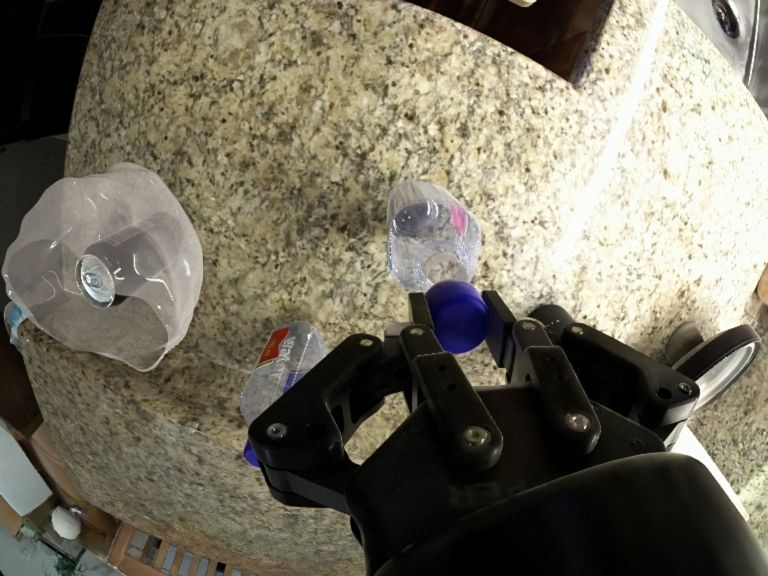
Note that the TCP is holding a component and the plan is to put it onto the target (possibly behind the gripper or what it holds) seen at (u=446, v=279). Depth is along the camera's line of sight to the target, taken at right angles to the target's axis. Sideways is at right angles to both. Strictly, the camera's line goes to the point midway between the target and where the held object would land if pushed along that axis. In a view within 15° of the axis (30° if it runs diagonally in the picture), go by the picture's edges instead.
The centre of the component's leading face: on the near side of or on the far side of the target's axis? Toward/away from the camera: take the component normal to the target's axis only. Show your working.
Leading end at (451, 307), target at (446, 279)
Gap along the axis ≈ 23.5 mm
Pushed straight on, it lands at (443, 287)
Its miss has a component of 7.0 px to the far side
Scale that way ≈ 1.63 px/mm
Offset = 7.0 / 1.63 = 4.3 mm
So: Far side

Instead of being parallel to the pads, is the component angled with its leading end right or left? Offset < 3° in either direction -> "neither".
neither

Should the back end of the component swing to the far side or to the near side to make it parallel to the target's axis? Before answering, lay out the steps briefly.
Leading end at (451, 307)
20 mm back along its center line: (458, 326)
If it were straight, that would be at (458, 329)
The difference has a component of 2.8 px to the near side
At about 1.87 px/mm, that's 2.8 / 1.87 = 1.5 mm
Its back end leans asin(1.5 / 20) = 4° that way, so its leading end points to the far side
So: Far side
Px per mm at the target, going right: 1.8
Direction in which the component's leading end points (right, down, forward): [0.00, -0.35, 0.94]
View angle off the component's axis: 26°
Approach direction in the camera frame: [0.00, -0.42, 0.91]
